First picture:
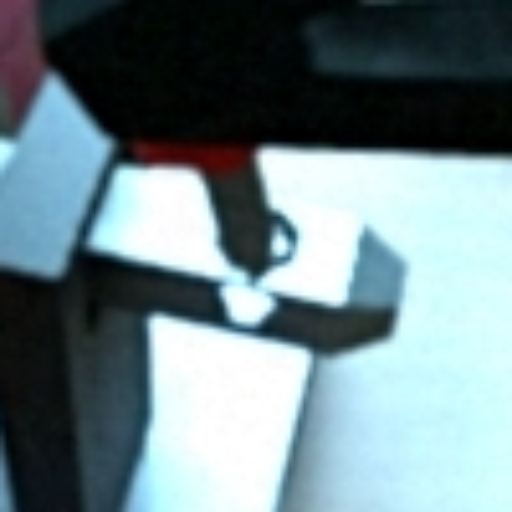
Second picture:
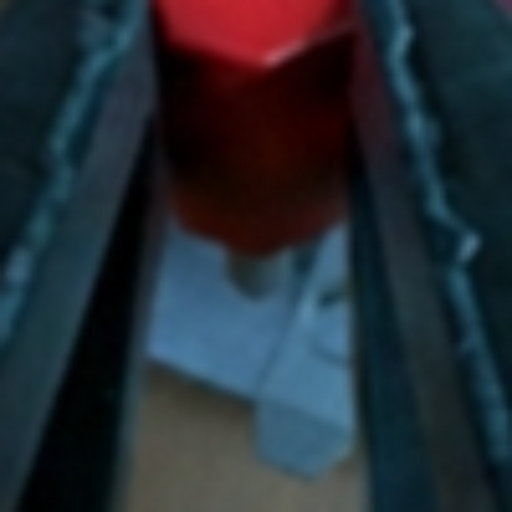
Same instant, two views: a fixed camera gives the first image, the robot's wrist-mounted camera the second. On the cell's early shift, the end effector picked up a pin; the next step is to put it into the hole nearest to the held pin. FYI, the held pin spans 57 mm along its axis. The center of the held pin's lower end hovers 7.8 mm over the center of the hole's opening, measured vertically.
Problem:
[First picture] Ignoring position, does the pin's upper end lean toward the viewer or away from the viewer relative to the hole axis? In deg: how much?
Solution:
Toward, 1.8°
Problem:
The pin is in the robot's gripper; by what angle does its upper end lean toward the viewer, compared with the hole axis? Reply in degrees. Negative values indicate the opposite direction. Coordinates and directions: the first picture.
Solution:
1.8
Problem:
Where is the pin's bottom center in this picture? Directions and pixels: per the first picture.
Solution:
(258, 272)
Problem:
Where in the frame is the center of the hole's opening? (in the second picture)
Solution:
(349, 320)
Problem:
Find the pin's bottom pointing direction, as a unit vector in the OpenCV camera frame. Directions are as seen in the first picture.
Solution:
[0.12, 0.69, 0.72]
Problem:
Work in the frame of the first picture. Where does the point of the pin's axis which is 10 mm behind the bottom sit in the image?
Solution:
(242, 215)
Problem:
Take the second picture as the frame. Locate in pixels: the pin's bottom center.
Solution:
(256, 291)
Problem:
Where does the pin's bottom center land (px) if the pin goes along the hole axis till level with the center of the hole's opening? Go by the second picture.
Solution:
(257, 304)
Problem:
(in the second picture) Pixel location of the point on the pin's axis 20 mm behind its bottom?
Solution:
(257, 205)
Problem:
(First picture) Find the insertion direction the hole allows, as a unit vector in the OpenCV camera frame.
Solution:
[-0.07, 0.71, 0.70]
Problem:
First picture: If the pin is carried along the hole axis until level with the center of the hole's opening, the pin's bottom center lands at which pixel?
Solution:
(254, 314)
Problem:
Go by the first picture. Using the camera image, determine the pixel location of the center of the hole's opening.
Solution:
(256, 239)
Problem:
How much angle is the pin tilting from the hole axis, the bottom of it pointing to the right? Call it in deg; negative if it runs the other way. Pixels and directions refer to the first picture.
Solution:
10.6
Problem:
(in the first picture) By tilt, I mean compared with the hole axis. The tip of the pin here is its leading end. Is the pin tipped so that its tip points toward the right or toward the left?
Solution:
Its tip points toward the right.
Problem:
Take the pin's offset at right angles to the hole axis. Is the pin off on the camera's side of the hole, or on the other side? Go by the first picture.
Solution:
the camera's side
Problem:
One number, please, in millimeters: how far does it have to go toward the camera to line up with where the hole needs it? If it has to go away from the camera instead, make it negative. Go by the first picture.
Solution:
-9 mm
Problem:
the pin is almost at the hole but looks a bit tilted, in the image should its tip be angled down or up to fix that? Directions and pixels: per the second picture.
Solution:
its tip should be angled up.
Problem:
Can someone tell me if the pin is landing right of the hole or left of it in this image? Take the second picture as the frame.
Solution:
It's landing left of it.
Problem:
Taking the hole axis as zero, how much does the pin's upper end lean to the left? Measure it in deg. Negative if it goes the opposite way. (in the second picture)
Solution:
-0.5
